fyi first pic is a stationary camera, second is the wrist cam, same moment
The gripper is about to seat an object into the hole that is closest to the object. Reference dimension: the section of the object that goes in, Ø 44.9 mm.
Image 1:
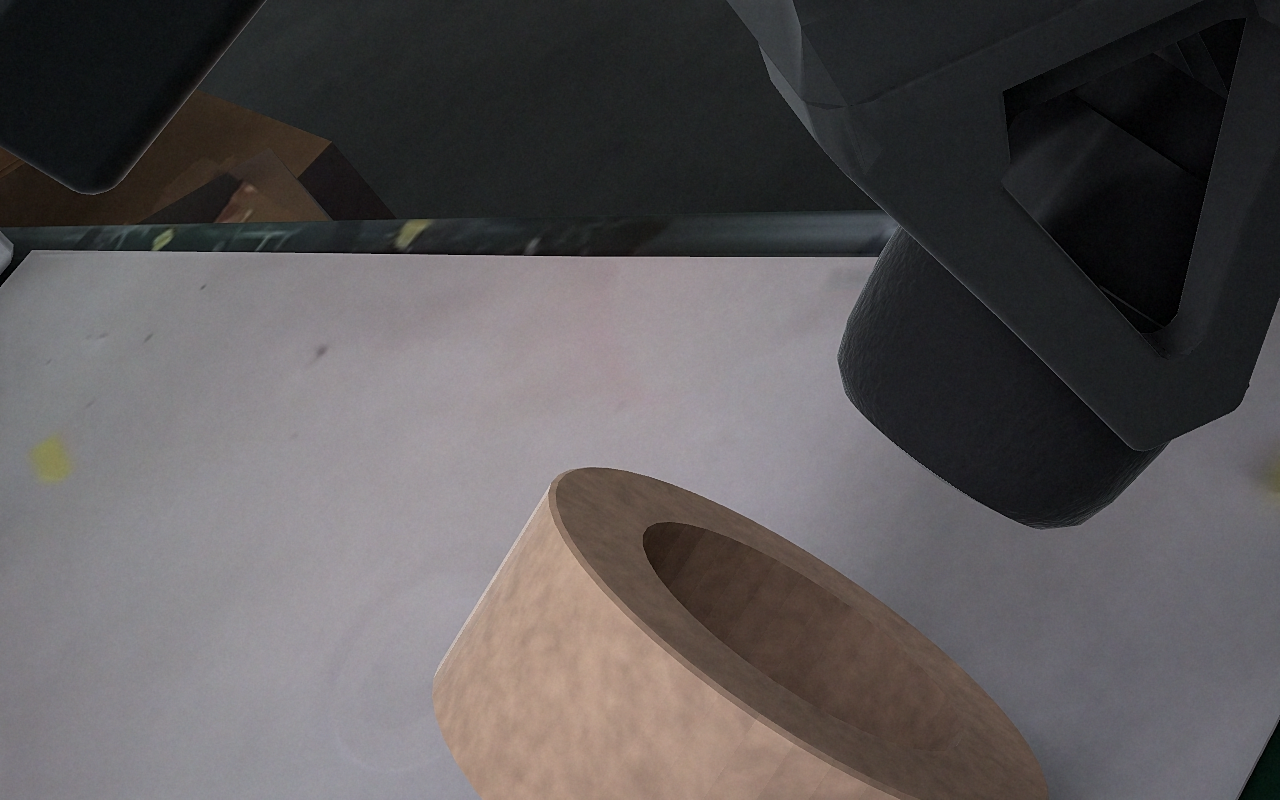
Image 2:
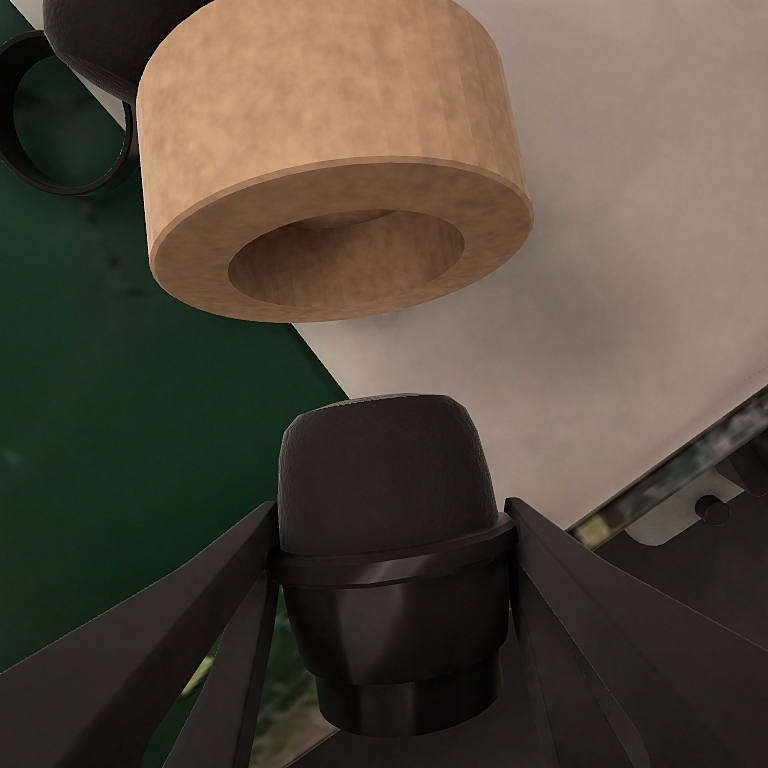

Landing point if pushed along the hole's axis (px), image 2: (353, 274)
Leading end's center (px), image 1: (937, 466)
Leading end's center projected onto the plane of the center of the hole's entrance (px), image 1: (823, 637)
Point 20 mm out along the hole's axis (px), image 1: (882, 511)
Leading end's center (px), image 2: (372, 398)
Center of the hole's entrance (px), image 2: (348, 268)
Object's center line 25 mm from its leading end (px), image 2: (387, 515)
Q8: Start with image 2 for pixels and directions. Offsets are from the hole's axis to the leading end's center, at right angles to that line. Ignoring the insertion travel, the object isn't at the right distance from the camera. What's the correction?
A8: Bring it closer to the camera.
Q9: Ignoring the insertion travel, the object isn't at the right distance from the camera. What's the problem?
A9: It's too far from the camera.
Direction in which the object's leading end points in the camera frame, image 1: [-0.54, 0.81, 0.23]
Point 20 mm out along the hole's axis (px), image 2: (362, 357)
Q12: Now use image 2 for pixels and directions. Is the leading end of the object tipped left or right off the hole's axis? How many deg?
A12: 1° right
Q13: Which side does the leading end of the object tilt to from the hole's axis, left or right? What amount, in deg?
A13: 1° right
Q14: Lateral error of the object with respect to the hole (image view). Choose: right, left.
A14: Right
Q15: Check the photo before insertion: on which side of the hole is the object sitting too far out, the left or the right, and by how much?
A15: The right, 1 mm
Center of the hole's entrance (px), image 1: (802, 631)
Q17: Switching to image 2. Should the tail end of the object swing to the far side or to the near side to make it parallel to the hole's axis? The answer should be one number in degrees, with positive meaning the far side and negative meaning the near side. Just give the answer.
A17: -1
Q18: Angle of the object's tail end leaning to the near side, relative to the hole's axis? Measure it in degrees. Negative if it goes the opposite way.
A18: -1
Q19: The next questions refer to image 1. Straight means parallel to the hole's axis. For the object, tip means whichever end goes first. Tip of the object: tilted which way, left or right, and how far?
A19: 2° to the left
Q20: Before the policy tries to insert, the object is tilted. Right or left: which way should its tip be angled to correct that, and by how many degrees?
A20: Right, 2 degrees
